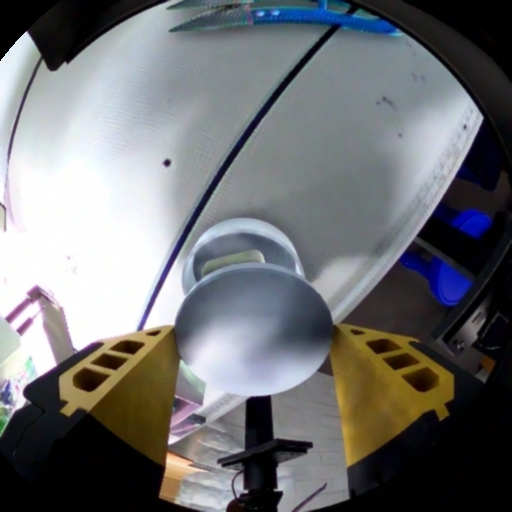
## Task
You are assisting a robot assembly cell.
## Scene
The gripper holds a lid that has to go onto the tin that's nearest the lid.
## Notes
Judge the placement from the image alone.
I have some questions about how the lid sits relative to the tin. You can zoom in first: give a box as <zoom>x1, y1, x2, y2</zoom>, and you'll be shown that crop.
<zoom>170, 200, 430, 460</zoom>
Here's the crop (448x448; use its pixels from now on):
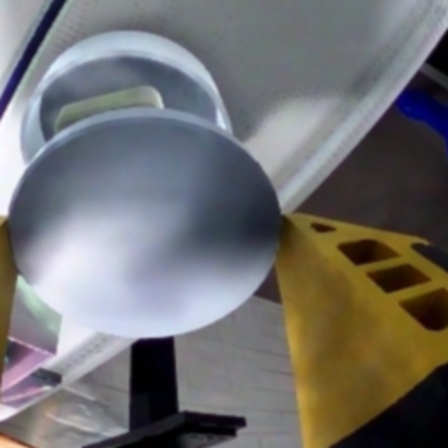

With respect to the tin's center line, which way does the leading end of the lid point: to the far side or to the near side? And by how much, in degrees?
Far side, 10°

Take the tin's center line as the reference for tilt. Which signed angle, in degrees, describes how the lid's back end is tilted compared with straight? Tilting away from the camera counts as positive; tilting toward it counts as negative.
-10°

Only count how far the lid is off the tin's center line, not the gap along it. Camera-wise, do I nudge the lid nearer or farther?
nearer

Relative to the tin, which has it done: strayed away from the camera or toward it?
away

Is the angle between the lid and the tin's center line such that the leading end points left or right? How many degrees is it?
0°

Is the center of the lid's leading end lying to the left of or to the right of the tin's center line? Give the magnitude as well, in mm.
Right, 6.0 mm

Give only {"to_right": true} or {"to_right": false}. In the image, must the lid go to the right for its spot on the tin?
{"to_right": false}

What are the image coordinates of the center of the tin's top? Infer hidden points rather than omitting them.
(125, 153)

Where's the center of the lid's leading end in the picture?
(144, 233)

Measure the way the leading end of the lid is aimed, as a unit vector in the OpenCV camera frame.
[-0.01, -0.26, 0.97]

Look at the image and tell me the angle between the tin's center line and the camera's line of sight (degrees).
33°

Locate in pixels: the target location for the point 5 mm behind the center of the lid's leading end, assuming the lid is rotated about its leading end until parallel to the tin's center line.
(144, 247)

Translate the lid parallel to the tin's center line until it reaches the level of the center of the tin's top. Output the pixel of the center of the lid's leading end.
(144, 177)
